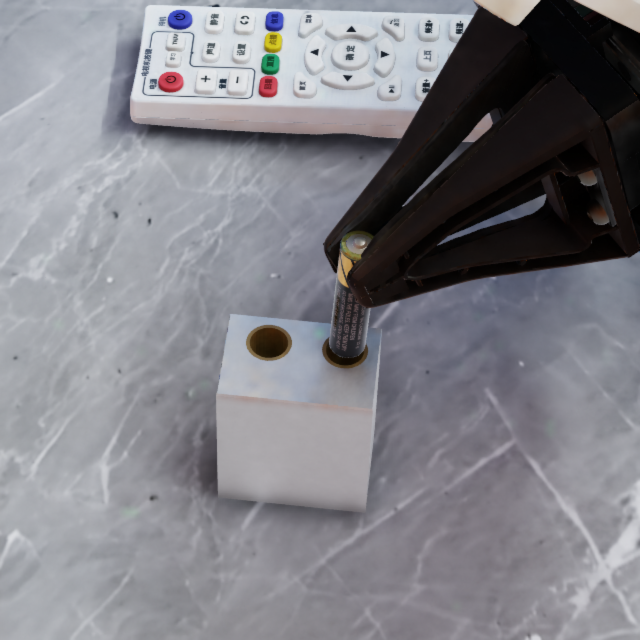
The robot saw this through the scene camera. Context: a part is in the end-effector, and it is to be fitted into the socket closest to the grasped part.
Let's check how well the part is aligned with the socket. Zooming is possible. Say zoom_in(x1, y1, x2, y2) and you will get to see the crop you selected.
zoom_in(290, 270, 420, 400)
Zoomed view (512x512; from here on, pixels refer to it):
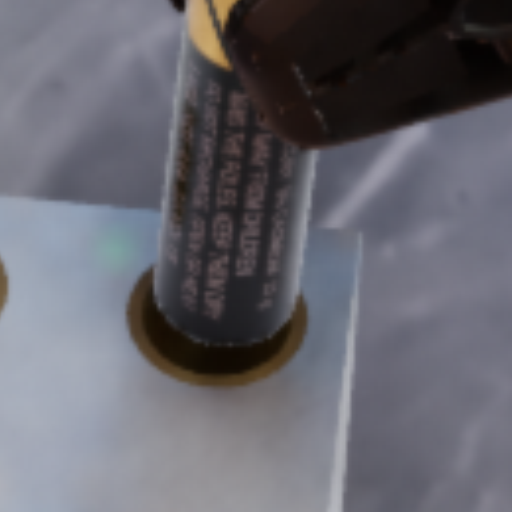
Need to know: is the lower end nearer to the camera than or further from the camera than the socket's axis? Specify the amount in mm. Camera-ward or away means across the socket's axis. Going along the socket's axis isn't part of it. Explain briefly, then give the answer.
Lower end at (224, 296), socket at (217, 315)
Gap along the axis ≈ 2.4 mm
Pushed straight in, it lands at (223, 317)
Its miss has a component of 0.9 px nearer to the camera
Scale that way ≈ 10.95 px/mm
Offset = 0.9 / 10.95 = 0.1 mm
=> 0.1 mm nearer
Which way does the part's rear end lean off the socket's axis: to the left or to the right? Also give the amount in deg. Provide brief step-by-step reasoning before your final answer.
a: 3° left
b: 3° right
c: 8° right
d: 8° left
Lower end at (224, 296)
20 mm back along its center line: (247, 117)
If it were straight, that would be at (234, 119)
The difference has a component of 12.6 px to the right
At about 14.32 px/mm, that's 12.6 / 14.32 = 0.9 mm
Its rear end leans asin(0.9 / 20) = 3° that way, so its lower end points to the left
=> b
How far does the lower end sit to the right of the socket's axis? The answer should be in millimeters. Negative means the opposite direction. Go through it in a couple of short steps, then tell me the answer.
Lower end at (224, 296), socket at (217, 315)
Gap along the axis ≈ 2.4 mm
Pushed straight in, it lands at (223, 317)
Its miss has a component of 6.2 px to the right
Scale that way ≈ 13.92 px/mm
Offset = 6.2 / 13.92 = 0.4 mm
=> 0.4
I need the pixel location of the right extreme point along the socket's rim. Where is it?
(293, 320)
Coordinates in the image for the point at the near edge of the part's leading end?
(221, 352)
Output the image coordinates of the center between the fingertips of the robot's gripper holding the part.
(233, 15)
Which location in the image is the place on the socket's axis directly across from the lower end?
(218, 295)
